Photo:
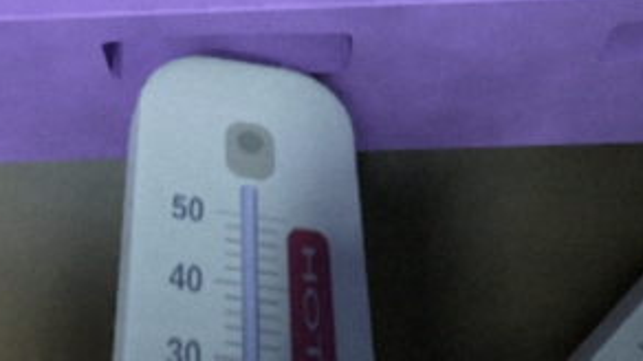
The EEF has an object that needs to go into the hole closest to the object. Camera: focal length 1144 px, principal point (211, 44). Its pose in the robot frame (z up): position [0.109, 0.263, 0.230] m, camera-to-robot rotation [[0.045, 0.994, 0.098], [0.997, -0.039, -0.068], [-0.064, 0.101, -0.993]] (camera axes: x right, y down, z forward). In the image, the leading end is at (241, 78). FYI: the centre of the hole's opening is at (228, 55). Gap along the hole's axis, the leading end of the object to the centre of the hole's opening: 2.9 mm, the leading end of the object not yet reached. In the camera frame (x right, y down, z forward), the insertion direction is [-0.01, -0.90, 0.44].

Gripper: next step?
Tilt the object's rear end 15° away from the viewer, pivoting on its leading end. Twist it 17° anticlockwise, as seen from its rear end. Move the object 1.9 mm to the left. Then guide it straight in.
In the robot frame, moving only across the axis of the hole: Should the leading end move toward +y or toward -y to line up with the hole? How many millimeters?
1.8 mm -y
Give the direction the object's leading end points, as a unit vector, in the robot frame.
[-0.68, -0.01, -0.73]
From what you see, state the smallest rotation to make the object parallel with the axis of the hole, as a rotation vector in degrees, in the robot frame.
[0, 15, 0]
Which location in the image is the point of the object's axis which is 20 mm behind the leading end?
(242, 192)
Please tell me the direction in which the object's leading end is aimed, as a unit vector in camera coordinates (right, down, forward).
[0.01, -0.75, 0.66]
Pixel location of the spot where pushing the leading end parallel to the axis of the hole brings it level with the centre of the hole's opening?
(240, 60)
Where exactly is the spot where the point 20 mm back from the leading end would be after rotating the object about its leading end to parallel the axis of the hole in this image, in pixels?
(243, 209)
